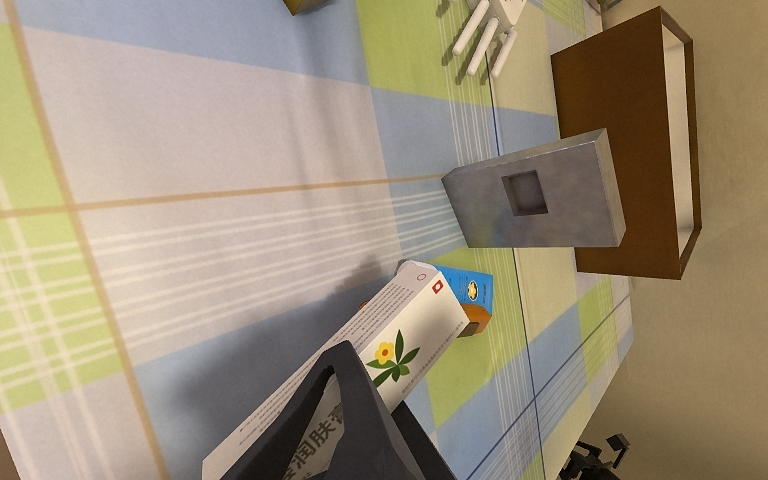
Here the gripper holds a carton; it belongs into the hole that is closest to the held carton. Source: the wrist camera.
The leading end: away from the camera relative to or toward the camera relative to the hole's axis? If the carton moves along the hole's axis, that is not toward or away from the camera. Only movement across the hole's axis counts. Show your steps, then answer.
Leading end at [438, 291], hole at [524, 194]
Gap along the axis ≈ 126.8 mm
Pushed straight in, it lands at [529, 189]
Its miss has a component of 6.8 px toward the camera
Scale that way ≈ 1.16 px/mm
Offset = 6.8 / 1.16 = 5.9 mm
Answer: toward
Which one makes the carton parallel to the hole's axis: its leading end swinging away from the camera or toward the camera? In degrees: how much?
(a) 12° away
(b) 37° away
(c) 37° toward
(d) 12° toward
a
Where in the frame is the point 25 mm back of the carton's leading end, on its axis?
[407, 324]
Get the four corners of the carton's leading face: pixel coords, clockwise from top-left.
[408, 262], [441, 270], [470, 321], [437, 307]
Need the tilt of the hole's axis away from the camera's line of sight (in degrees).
33
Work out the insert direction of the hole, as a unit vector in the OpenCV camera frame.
[0.66, -0.53, 0.54]
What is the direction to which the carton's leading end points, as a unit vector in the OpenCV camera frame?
[0.70, -0.61, 0.36]
